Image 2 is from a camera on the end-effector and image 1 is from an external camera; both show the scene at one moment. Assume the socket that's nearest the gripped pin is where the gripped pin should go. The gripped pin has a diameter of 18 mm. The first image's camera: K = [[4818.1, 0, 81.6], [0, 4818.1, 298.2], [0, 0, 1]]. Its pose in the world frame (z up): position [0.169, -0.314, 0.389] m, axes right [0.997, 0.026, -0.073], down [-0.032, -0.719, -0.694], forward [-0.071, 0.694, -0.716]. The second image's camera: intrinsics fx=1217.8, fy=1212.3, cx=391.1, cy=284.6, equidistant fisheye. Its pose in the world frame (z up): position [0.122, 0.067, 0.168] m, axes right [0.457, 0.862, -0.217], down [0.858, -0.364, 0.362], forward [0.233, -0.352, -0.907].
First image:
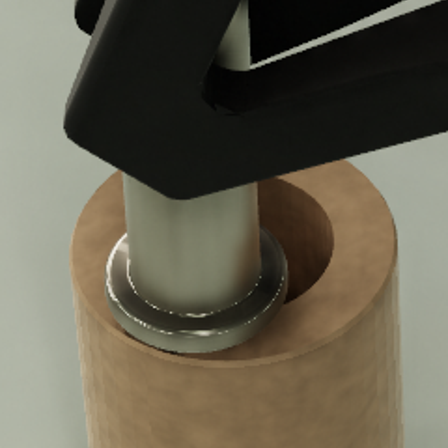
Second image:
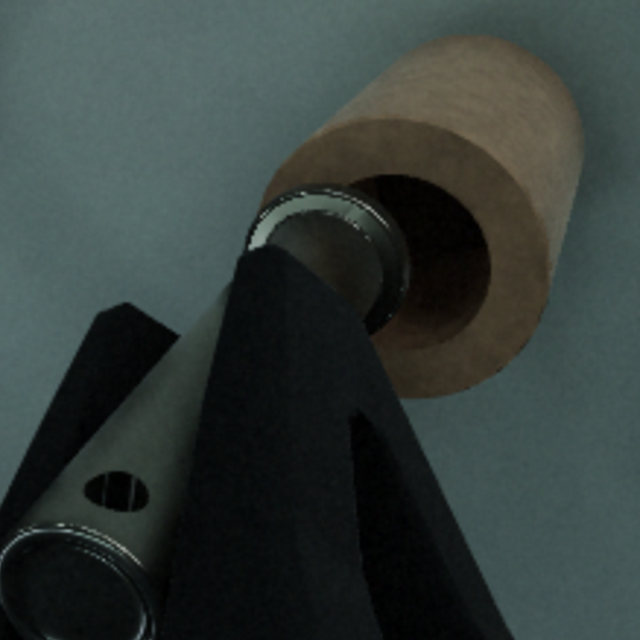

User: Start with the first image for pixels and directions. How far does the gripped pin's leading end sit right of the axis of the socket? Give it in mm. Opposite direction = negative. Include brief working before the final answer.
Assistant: Leading end at [196, 289], socket at [232, 243]
Gap along the axis ≈ 0.3 mm
Pushed straight in, it lands at [196, 291]
Its miss has a component of 39.3 px left
Scale that way ≈ 10.13 px/mm
Offset = 39.3 / 10.13 = 3.9 mm
Final answer: -3.9
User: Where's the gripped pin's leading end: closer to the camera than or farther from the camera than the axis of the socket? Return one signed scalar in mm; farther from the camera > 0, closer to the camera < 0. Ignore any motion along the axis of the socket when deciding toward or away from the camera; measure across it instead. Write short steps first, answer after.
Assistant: The first image: leading end at [196, 289], socket at [232, 243]
The second image: leading end at [329, 260], socket at [397, 264]
Let g be the gap along the axis, d the offset away from the first image's camera, and s the offset to the right in the first image
s ≈ -3.9 mm
In the first image it looks -4.2 mm out along the axis: 0.7 g + 0.71 d = -4.2
In the second image it looks 3.4 mm out along the axis: 0.41 g - 0.8 d + 0.45 s = 3.4
Solving: g = 0.4 mm, d = -6.3 mm
Final answer: -6.3
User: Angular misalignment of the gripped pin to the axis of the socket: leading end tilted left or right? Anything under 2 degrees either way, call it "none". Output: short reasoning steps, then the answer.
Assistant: Leading end at [196, 289]
10 mm back along its center line: [192, 217]
If it were straight, that would be at [190, 217]
The difference has a component of 1.2 px right
At about 10.34 px/mm, that's 1.2 / 10.34 = 0.1 mm
Its back end leans asin(0.1 / 10) = 1° that way, so its leading end points left
Final answer: none
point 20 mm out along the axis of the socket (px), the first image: [222, 97]
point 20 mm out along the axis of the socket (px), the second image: [350, 340]
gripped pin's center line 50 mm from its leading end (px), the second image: [150, 505]
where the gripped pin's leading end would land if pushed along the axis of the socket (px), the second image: [330, 259]
